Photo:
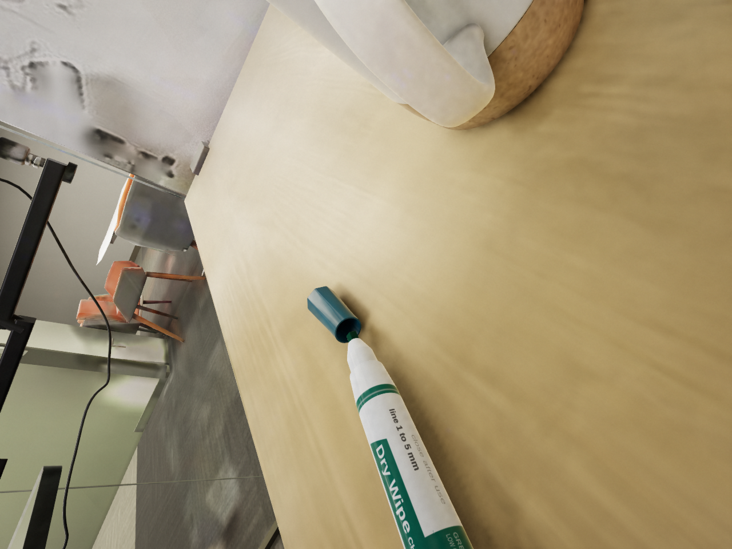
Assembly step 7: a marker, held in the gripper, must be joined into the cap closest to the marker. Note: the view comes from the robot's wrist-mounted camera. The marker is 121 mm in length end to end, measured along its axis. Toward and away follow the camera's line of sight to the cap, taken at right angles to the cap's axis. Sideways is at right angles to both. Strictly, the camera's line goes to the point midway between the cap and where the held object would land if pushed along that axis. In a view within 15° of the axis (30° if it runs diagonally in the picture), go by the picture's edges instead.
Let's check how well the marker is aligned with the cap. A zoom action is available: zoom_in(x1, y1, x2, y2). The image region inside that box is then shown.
zoom_in(290, 280, 390, 380)
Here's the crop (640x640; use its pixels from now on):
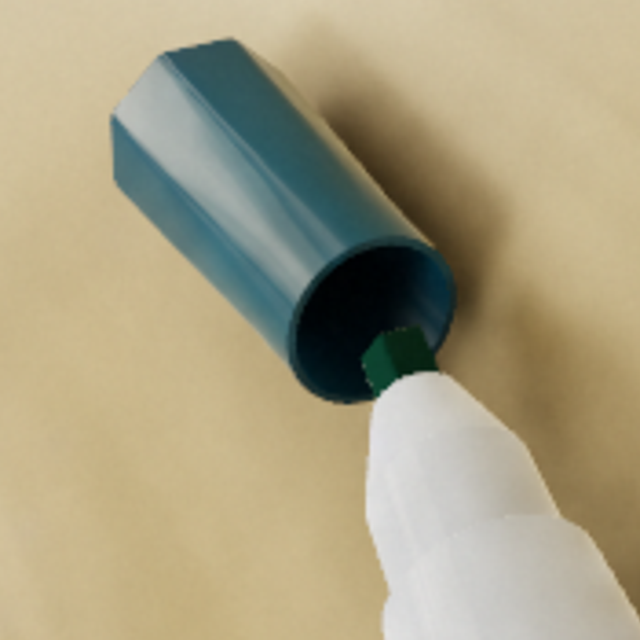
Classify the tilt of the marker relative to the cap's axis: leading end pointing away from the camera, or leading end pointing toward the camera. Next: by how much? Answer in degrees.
toward, 5 deg
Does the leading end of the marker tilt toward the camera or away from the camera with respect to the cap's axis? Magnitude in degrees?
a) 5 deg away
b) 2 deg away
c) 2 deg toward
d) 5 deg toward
d
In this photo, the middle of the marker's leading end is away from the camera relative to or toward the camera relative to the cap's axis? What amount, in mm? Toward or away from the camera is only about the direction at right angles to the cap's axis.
toward, 2.4 mm
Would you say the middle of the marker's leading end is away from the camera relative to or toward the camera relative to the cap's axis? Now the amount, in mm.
toward, 2.4 mm
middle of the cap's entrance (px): (373,321)
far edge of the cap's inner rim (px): (416,368)
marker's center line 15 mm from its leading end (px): (457,484)
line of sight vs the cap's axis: 41 deg
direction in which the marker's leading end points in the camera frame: [-0.32, -0.59, 0.74]
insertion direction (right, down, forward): [-0.48, -0.37, 0.79]
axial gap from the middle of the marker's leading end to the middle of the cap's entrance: 5.3 mm
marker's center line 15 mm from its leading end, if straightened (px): (493,439)
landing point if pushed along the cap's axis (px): (363,297)
